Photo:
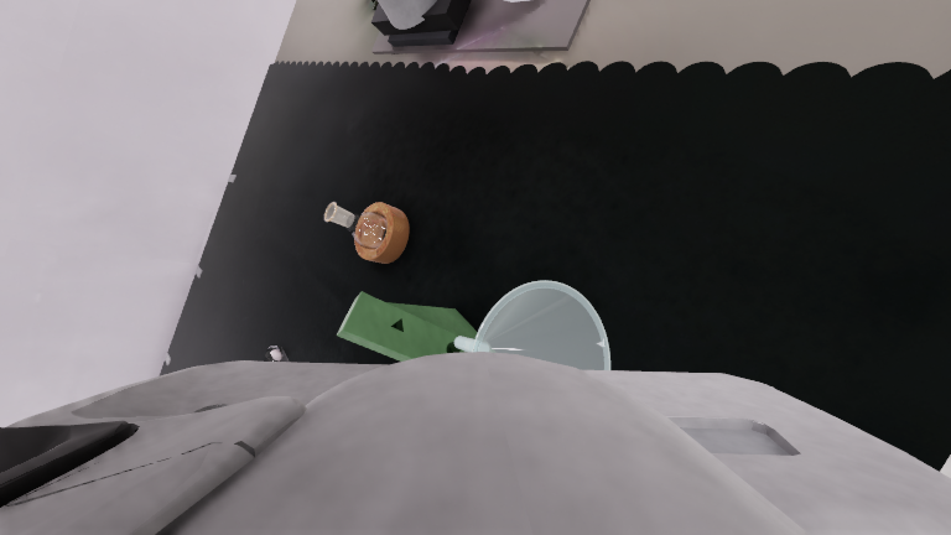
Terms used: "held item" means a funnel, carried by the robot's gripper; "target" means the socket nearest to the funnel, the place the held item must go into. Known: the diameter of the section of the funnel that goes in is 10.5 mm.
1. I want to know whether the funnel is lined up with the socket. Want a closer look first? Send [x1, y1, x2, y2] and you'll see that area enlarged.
[380, 270, 510, 400]
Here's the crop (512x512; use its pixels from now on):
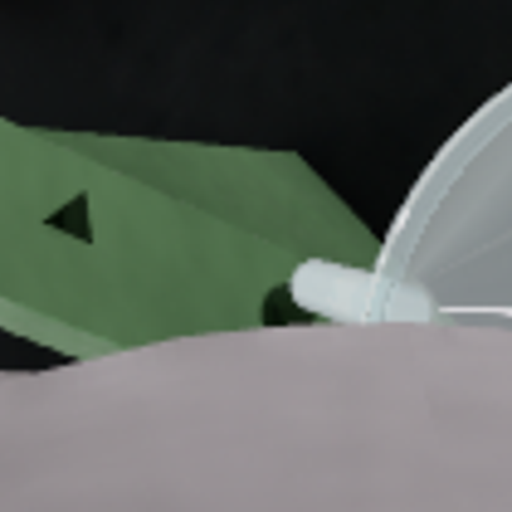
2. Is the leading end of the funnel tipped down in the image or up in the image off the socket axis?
Up
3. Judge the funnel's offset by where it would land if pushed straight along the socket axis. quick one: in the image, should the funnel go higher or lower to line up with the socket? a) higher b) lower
b
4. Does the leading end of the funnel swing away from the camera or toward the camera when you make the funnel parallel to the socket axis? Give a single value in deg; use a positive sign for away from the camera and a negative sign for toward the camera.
-7
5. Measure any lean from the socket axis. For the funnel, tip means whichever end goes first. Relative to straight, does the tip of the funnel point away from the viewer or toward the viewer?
away
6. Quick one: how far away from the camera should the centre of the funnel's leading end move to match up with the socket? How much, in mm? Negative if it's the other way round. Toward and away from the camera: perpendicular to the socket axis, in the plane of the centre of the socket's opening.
-6
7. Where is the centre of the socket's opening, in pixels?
(288, 313)
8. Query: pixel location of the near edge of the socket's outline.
(262, 321)
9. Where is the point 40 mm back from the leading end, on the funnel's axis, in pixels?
(407, 313)
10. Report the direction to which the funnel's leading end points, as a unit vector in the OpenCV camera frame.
[-0.46, 0.08, 0.88]
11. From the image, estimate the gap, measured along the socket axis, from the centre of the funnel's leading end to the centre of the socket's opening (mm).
3 mm
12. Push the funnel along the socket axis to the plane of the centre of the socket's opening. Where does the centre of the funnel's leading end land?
(306, 286)
